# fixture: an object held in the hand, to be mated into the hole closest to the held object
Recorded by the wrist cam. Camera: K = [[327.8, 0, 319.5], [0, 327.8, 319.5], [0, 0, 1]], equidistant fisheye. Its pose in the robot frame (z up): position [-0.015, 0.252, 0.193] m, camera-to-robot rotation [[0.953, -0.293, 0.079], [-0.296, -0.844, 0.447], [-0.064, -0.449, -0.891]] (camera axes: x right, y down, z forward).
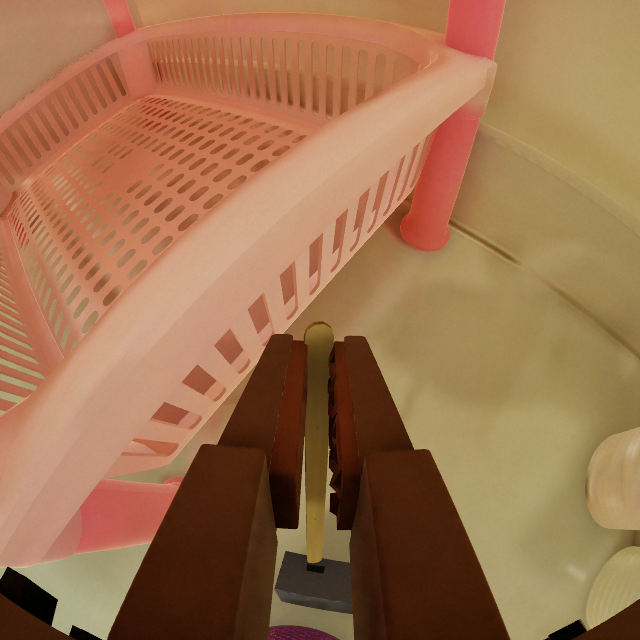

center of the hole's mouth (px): (315, 568)
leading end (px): (314, 561)
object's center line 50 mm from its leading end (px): (315, 498)
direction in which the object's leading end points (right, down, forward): [-0.02, 0.91, 0.42]
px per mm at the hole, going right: 2.3
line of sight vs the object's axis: 23 deg
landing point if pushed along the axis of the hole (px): (313, 568)

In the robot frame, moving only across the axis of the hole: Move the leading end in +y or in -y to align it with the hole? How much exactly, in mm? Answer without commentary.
0 mm

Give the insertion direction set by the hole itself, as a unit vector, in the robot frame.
[-0.23, -0.46, -0.86]

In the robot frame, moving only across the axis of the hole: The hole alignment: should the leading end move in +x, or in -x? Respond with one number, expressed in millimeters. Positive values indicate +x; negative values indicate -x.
0

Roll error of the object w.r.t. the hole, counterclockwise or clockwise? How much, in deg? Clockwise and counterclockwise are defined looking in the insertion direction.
counterclockwise, 21 deg

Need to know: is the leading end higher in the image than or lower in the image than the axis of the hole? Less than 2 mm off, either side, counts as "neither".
neither

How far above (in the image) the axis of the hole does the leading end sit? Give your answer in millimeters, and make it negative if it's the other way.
0

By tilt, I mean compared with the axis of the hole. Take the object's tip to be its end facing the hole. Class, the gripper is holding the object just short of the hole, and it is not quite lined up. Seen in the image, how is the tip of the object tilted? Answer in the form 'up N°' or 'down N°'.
down 8°

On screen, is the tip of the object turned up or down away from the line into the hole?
down

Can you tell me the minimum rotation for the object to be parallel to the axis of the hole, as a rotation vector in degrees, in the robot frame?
[7, -2, -1]

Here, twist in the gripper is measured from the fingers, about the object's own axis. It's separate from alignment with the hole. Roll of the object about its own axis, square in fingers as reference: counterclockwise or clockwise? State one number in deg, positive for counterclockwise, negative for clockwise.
+11

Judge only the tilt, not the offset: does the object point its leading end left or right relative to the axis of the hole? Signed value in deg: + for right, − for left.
0
